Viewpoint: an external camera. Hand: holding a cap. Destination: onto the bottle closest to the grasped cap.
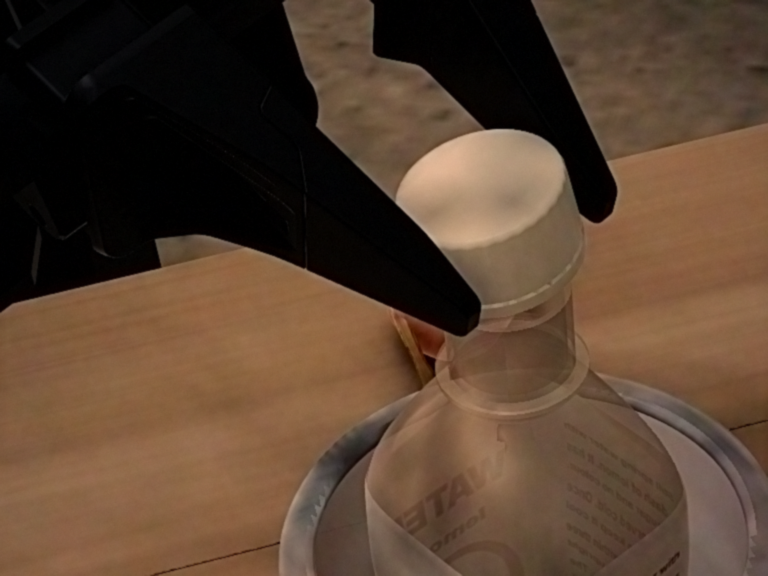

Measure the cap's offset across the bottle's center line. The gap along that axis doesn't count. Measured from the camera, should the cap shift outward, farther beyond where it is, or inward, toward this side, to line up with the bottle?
Inward

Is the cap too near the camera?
No
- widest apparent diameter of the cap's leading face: 172 px
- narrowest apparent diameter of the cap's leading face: 113 px
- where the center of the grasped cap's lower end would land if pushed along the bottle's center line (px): [504, 276]
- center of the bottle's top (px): [505, 288]
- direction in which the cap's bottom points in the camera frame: [0.28, 0.71, 0.65]
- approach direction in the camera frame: [0.11, 0.77, 0.62]
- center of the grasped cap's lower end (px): [502, 258]

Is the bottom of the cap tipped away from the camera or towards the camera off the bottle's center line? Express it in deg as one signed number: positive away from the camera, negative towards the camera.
3

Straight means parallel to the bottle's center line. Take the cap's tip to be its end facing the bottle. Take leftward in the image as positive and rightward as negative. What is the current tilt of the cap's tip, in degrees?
-10°

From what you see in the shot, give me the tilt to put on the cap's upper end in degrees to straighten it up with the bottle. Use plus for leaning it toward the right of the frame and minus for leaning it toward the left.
10°
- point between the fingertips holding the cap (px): [537, 267]
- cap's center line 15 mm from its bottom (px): [483, 199]
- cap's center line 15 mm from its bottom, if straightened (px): [496, 194]
